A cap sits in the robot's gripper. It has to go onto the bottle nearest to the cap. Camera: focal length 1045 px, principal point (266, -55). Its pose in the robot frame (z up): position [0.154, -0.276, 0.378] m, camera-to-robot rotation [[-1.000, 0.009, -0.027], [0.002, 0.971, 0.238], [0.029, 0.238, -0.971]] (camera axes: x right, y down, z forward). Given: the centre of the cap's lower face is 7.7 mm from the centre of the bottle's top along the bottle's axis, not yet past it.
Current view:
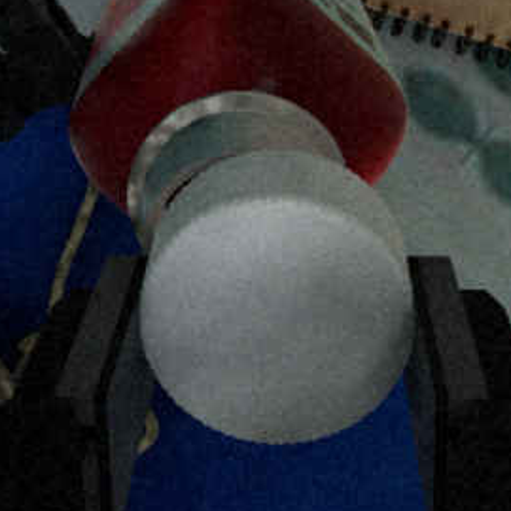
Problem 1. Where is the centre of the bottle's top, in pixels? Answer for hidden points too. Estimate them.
(240, 244)

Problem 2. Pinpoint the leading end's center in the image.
(278, 267)

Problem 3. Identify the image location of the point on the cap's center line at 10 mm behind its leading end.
(277, 302)

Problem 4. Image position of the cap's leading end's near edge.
(274, 148)

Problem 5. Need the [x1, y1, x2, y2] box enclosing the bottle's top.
[140, 153, 337, 331]

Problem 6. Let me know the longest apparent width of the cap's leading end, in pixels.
255 px

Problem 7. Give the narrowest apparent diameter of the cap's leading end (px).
231 px

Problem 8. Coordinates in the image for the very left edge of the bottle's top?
(139, 248)

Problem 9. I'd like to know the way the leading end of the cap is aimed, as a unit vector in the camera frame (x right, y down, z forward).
[0.03, -0.21, 0.98]

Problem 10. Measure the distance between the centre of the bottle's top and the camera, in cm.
18.1 cm

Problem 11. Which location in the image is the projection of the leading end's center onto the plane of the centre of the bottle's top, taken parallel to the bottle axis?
(276, 243)

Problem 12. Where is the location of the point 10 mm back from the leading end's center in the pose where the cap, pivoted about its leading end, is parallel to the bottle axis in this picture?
(281, 303)

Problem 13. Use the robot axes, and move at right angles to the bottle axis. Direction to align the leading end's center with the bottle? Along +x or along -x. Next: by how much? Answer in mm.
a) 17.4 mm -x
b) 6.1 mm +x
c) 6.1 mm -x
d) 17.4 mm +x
b

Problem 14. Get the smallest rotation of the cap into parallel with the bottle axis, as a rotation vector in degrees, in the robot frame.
[-1, -3, 0]

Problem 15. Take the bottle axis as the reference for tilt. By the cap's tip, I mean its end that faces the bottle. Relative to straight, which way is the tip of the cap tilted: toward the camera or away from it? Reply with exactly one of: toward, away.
away

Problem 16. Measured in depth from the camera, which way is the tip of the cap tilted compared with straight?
Away from the camera

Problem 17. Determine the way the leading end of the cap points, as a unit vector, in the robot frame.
[-0.06, 0.02, -1.00]

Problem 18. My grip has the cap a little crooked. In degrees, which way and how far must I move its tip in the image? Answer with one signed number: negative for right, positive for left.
3.4°

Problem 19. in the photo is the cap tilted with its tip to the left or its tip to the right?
right
